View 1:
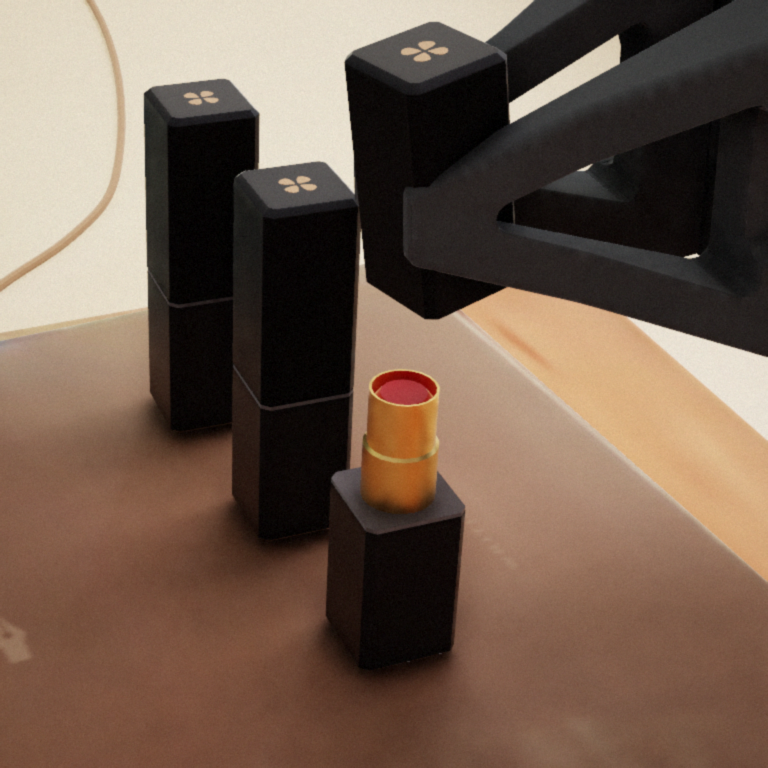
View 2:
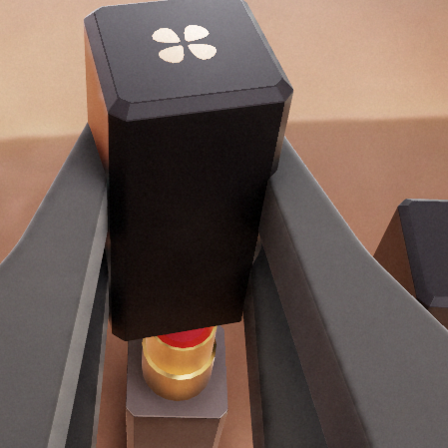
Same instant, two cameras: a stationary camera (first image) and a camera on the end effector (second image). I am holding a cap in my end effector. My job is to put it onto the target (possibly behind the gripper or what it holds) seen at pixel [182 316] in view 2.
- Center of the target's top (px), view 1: [404, 387]
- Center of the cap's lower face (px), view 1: [441, 278]
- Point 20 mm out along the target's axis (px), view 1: [410, 292]
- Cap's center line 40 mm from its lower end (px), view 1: [426, 72]
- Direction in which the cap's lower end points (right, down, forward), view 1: [0.08, 0.83, 0.56]
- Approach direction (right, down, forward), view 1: [-0.05, 0.85, 0.52]
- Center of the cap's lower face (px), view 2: [167, 274]
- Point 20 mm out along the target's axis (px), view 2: [188, 262]
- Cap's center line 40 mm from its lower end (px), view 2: [182, 70]
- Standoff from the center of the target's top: 23.9 mm
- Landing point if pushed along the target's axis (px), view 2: [163, 338]
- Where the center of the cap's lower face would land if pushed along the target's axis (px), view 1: [433, 392]
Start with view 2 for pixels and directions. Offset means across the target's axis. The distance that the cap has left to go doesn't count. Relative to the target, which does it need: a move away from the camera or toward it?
away
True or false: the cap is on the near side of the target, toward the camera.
True
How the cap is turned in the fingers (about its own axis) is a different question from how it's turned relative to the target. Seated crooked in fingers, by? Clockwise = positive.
-13°
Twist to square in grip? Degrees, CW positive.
+13°
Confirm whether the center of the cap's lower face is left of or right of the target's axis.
Left
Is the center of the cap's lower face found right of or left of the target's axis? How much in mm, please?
Left, 3.1 mm
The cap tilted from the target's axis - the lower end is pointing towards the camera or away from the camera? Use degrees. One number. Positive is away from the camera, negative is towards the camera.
-8
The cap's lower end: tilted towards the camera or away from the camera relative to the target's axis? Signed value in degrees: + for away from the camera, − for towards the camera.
-8
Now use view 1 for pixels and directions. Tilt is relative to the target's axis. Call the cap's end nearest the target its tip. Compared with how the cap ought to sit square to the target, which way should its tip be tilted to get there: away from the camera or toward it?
Toward it
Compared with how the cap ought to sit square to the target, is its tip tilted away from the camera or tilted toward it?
Away from the camera
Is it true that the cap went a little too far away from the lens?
No
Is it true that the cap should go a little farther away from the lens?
Yes
